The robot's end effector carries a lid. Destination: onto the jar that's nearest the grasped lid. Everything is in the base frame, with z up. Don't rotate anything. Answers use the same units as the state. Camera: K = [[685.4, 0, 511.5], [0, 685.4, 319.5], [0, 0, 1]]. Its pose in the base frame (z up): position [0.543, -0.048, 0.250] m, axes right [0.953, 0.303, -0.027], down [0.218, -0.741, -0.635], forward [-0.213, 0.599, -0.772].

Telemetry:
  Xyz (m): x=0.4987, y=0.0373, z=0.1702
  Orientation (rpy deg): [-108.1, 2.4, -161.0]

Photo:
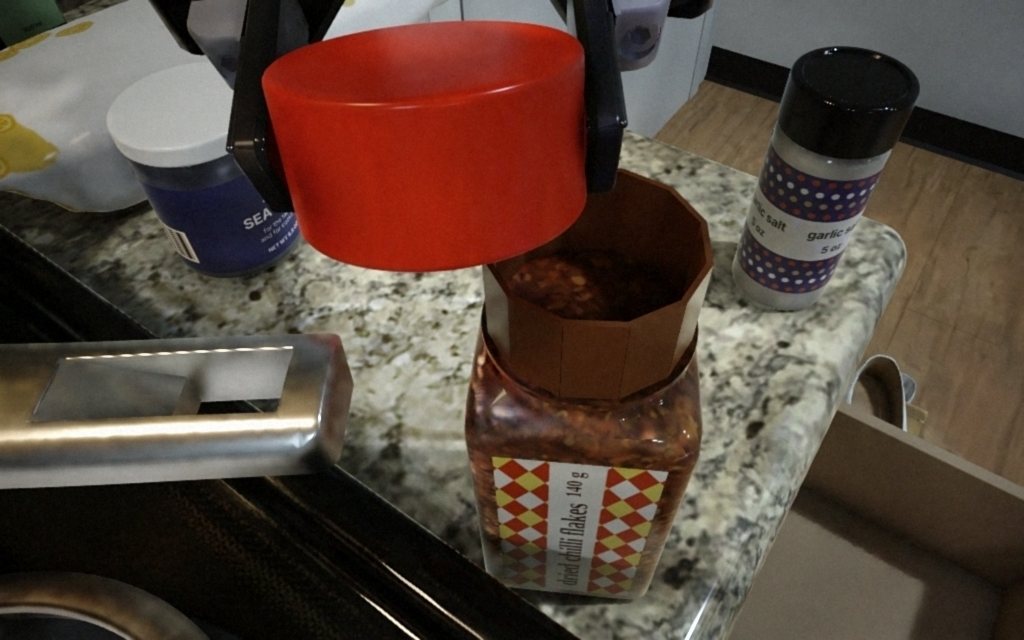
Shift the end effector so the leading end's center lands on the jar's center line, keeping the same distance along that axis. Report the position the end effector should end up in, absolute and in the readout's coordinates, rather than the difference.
x=0.5269, y=0.0500, z=0.1702
